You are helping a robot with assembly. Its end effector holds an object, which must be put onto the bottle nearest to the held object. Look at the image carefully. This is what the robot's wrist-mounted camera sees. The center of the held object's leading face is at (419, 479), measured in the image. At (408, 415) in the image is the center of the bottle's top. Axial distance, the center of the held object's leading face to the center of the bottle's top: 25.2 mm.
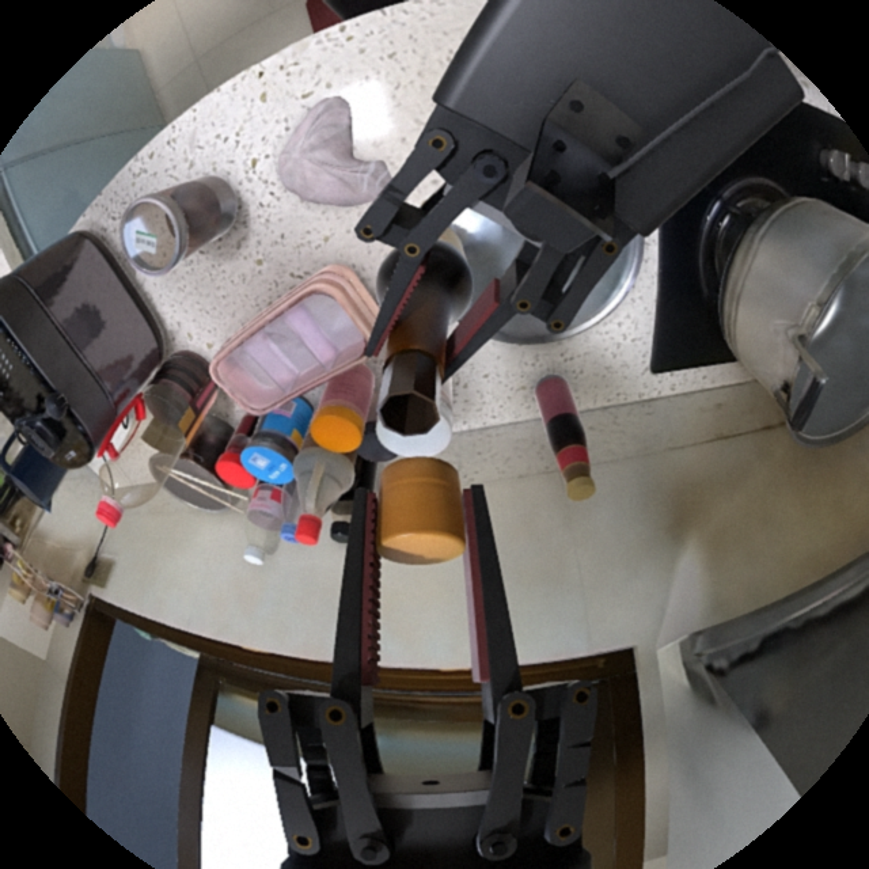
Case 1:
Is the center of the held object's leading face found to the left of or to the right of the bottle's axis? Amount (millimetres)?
7 mm right
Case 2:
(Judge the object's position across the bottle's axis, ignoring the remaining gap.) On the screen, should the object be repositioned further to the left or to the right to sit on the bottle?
It should be repositioned further to the left.
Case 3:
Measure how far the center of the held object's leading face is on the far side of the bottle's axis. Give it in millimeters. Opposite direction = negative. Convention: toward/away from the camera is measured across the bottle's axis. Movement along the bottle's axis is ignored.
12
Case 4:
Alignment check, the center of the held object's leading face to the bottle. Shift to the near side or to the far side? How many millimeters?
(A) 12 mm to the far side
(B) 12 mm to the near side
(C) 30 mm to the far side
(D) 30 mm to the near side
B
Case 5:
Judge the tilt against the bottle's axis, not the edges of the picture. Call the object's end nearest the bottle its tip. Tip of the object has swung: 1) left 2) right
1
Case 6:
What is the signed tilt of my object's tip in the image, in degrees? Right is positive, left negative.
-5°
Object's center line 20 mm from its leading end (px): (420, 522)
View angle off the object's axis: 58°
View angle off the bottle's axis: 44°
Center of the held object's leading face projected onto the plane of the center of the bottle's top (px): (422, 434)
